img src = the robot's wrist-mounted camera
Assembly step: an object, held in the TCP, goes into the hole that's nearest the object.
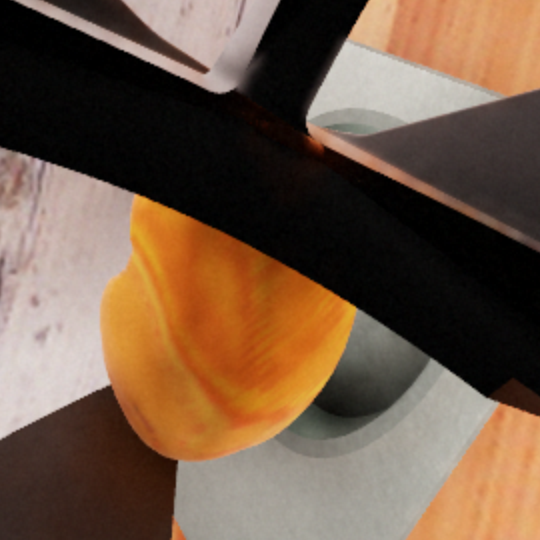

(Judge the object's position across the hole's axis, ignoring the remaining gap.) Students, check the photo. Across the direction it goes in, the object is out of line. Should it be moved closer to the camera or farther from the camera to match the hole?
Closer
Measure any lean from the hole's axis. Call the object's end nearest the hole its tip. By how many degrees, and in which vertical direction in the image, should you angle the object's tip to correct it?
2° down
